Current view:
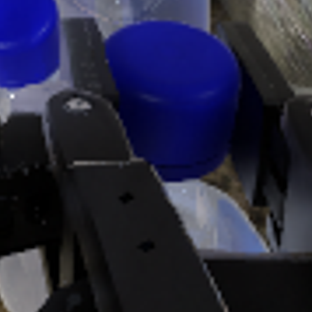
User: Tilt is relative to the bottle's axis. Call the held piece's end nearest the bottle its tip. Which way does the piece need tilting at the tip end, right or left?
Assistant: Right
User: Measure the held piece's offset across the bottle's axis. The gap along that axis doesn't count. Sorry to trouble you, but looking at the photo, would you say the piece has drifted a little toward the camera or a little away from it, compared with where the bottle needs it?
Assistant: away
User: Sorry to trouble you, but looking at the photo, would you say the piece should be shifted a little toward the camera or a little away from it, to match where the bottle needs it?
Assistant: toward
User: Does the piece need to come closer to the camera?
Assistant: Yes.
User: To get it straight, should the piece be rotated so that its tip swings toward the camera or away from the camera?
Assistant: Away from the camera
